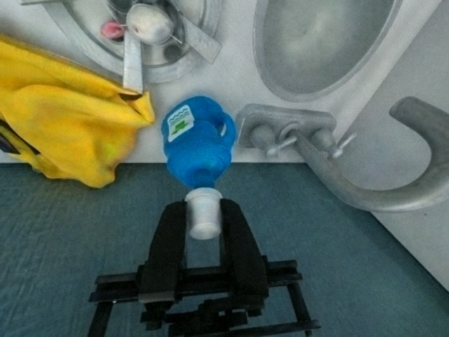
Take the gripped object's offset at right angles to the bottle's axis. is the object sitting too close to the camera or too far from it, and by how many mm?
too close to the camera, 2.7 mm

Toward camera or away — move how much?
2.7 mm away from the camera.

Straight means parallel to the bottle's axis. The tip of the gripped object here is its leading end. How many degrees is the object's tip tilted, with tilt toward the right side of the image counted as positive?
6°

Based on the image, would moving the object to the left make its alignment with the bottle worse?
Yes

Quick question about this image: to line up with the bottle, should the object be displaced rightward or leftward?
It should be displaced rightward.
